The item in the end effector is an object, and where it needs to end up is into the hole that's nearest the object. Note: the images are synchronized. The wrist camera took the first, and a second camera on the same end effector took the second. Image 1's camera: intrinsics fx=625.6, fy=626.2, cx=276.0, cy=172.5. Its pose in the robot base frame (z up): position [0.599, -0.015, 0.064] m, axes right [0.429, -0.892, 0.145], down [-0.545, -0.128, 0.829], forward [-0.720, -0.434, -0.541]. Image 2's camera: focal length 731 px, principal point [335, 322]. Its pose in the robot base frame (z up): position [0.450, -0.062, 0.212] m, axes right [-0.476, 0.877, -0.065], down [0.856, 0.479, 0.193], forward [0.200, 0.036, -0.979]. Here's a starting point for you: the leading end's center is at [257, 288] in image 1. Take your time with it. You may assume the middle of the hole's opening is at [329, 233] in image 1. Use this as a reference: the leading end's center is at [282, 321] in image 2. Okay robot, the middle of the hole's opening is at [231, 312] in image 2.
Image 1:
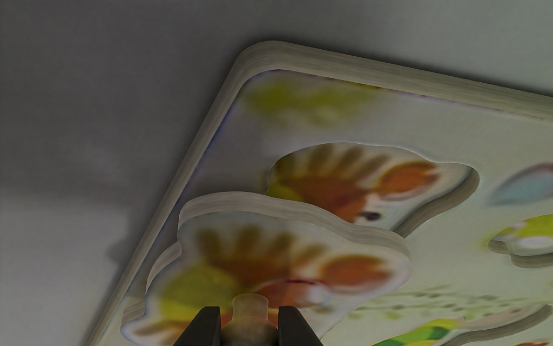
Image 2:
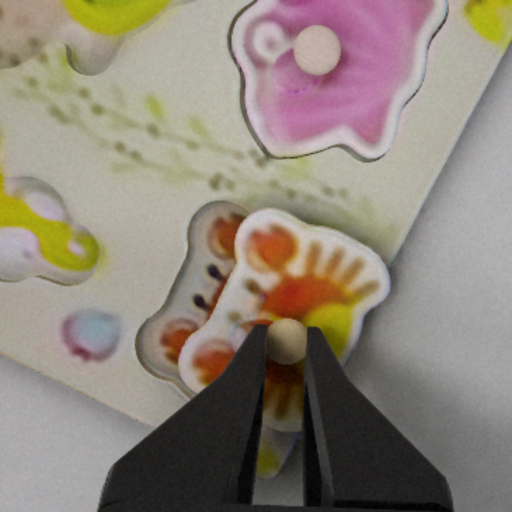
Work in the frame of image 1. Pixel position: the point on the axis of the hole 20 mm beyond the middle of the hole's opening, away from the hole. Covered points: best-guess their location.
[349, 327]

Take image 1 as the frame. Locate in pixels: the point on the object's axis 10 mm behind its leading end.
[256, 336]

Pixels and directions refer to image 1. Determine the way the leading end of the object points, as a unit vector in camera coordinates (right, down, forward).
[-0.01, -0.78, 0.62]

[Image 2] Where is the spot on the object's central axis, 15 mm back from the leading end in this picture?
[282, 338]

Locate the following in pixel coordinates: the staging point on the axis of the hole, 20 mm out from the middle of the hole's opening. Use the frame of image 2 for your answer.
[215, 325]

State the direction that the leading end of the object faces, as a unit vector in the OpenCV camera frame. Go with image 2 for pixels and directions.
[-0.07, -0.29, 0.95]

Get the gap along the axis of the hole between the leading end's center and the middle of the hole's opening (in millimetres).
10 mm

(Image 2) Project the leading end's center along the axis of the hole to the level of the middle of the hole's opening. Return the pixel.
[286, 315]

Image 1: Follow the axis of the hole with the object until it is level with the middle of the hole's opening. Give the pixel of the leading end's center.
[251, 244]

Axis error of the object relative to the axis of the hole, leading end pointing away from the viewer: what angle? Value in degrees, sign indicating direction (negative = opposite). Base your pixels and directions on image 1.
6

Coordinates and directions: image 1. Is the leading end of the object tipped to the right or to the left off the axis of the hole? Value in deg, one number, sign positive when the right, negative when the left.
7

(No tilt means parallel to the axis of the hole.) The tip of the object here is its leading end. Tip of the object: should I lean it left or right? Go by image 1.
Left.

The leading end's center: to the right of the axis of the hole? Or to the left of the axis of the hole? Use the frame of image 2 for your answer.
Right
